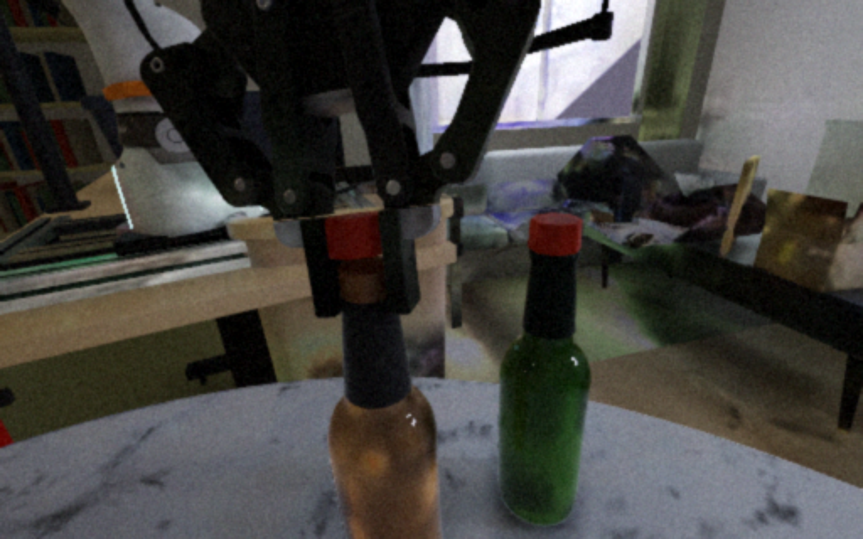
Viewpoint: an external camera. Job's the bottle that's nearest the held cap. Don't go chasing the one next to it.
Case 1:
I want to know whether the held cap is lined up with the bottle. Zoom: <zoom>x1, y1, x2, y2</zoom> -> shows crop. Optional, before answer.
<zoom>290, 160, 460, 330</zoom>
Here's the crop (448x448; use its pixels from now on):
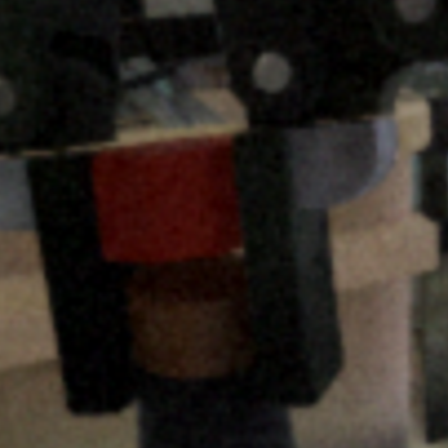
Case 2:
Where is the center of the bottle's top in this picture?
[197, 276]
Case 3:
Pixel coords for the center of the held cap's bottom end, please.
[190, 243]
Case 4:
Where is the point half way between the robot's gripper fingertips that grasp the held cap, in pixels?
[211, 390]
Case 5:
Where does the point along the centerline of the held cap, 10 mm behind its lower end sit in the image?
[179, 173]
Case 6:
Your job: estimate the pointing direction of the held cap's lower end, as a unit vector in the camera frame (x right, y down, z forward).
[0.10, 0.96, 0.25]
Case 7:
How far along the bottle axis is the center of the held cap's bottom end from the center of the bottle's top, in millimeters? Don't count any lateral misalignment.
4 mm
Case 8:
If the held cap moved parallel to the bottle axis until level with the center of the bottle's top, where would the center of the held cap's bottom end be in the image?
[194, 272]
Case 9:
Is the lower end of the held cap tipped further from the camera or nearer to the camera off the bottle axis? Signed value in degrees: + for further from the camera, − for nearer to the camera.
-8
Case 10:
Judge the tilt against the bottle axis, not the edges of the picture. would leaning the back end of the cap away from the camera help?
no
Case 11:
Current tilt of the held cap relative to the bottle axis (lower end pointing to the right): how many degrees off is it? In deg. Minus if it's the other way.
2
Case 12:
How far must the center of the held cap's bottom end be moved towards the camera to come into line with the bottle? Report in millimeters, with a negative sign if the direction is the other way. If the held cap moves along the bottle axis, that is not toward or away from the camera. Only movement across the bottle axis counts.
2
